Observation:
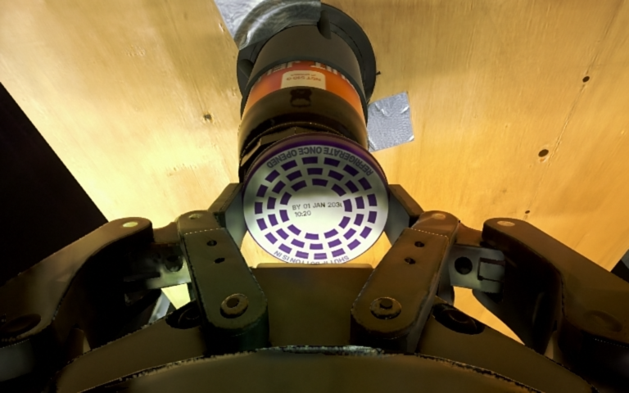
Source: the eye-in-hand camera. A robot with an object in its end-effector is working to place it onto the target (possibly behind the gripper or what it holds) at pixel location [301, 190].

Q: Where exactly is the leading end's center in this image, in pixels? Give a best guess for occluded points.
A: (315, 201)
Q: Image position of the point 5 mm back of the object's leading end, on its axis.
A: (315, 207)
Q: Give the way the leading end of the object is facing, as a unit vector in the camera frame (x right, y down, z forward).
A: [0.01, -0.51, 0.86]
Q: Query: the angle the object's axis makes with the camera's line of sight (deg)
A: 32
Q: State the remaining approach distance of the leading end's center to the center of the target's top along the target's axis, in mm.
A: 7 mm
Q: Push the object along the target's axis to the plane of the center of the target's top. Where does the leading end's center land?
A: (315, 191)
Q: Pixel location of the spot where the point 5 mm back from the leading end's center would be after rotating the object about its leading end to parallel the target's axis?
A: (315, 209)
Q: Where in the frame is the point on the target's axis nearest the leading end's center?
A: (301, 200)
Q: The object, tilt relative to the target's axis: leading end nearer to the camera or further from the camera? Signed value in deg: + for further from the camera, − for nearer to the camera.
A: 11
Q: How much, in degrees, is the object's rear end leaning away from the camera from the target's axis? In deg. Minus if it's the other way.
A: -11
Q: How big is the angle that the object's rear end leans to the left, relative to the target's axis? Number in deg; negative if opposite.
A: 1
